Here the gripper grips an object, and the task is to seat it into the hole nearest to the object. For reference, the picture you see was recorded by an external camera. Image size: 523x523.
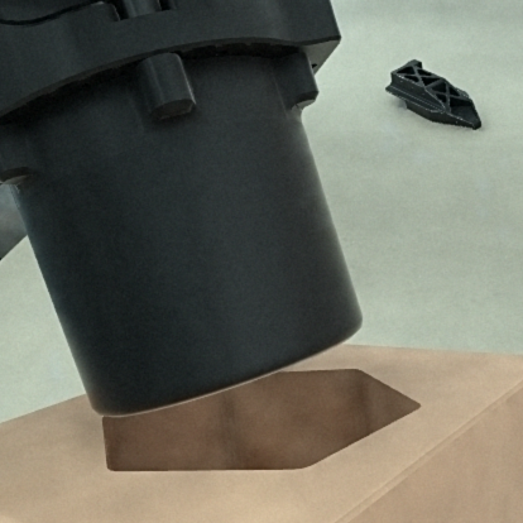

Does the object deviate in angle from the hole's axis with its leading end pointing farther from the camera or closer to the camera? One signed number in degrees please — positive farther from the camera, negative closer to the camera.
-8
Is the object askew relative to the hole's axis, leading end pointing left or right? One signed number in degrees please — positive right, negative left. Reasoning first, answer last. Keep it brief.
Leading end at (233, 370)
50 mm back along its center line: (137, 88)
If it were straight, that would be at (192, 68)
The difference has a component of 59.1 px left
At about 6.2 px/mm, that's 59.1 / 6.2 = 9.5 mm
Its back end leans asin(9.5 / 50) = 11° that way, so its leading end points right
=> +11
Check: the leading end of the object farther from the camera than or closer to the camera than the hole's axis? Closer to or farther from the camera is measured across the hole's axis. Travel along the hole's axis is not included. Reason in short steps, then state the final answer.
Leading end at (233, 370), hole at (253, 411)
Gap along the axis ≈ 8.8 mm
Pushed straight in, it lands at (239, 417)
Its miss has a component of 4.1 px closer to the camera
Scale that way ≈ 1.68 px/mm
Offset = 4.1 / 1.68 = 2.4 mm
=> Closer
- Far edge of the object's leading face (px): (235, 356)
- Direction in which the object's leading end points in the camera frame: [0.31, 0.94, 0.13]
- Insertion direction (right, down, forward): [0.10, 0.96, 0.25]
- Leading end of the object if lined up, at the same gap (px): (247, 365)
